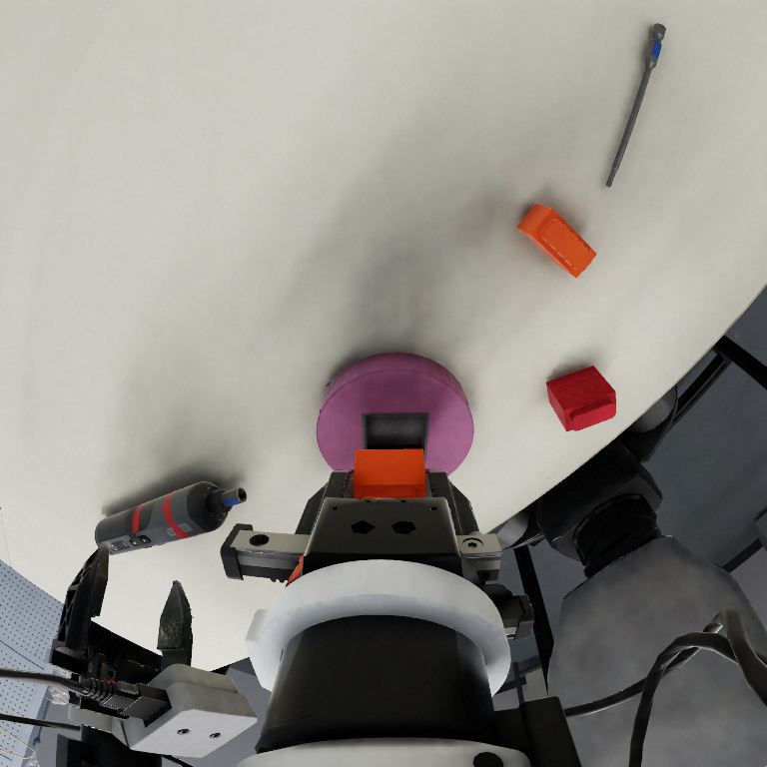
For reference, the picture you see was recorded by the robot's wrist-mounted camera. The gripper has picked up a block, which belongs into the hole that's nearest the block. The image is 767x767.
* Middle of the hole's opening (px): (395, 439)
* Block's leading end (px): (389, 469)
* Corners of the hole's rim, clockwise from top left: (364, 415), (426, 414), (423, 461), (366, 461)
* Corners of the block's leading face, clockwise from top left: (355, 449), (423, 448), (419, 487), (359, 487)
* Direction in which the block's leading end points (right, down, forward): [0.01, -0.64, 0.77]
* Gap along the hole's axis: 24.1 mm
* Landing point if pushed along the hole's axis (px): (389, 438)

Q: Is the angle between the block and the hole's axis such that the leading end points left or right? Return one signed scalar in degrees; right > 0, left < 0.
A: 0.3

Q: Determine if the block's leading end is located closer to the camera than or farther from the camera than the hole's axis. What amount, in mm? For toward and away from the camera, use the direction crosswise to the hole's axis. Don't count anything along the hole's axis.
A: 0.5 mm closer

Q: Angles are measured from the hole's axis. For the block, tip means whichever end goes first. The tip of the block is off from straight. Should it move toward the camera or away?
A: away

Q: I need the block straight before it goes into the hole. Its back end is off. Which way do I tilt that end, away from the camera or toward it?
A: Toward the camera.

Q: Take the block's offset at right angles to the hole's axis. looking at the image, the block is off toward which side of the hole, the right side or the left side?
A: the left side
